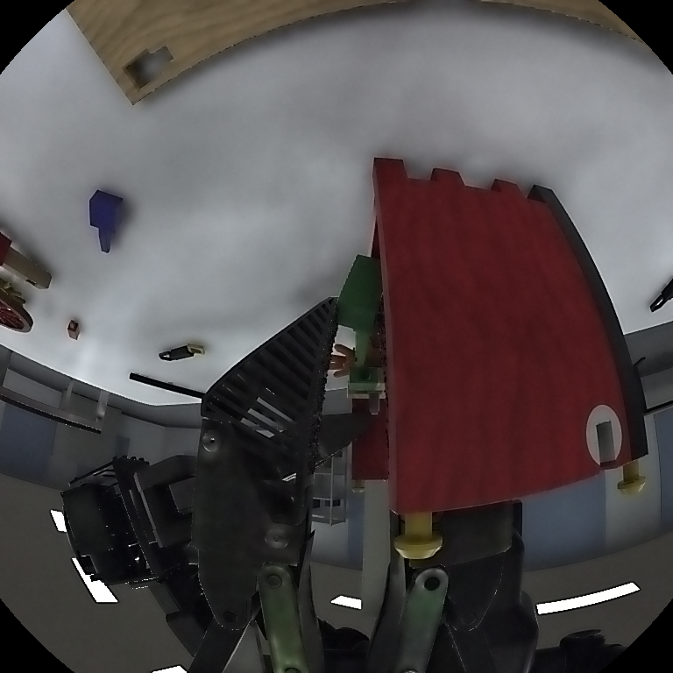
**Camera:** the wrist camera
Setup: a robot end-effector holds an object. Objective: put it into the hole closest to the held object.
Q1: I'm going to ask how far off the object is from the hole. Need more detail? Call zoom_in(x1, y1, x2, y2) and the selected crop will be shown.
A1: zoom_in(310, 320, 410, 420)
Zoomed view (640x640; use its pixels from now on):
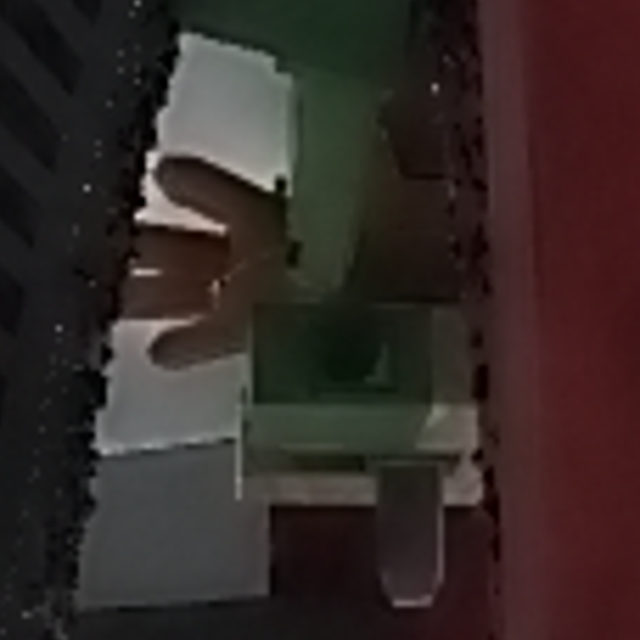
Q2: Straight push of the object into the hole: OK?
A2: Not yet. Tilt the object's rear end 5° towards the camera, pivoting on its leading end. Roll it 17° counterclockwise, as seen from its rear end. Move the object 4.5 mm right and 4.6 mm towards the camera. Then push it straight in.
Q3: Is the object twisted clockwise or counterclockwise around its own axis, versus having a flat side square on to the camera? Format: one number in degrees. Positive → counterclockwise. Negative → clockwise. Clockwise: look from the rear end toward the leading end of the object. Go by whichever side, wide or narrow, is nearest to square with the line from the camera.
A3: -10
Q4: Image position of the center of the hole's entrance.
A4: (355, 354)
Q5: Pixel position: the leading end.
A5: (316, 283)
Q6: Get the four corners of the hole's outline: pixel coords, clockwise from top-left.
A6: (318, 324), (392, 326), (392, 385), (317, 384)
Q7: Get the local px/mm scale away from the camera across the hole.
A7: 11.4
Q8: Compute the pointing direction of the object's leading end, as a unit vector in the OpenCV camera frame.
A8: [0.01, 0.52, 0.85]
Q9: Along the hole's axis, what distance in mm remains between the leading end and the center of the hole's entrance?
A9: 2.1 mm
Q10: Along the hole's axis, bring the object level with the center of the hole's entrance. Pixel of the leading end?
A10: (314, 292)
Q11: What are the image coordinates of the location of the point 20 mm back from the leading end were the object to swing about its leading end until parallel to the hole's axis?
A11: (334, 184)
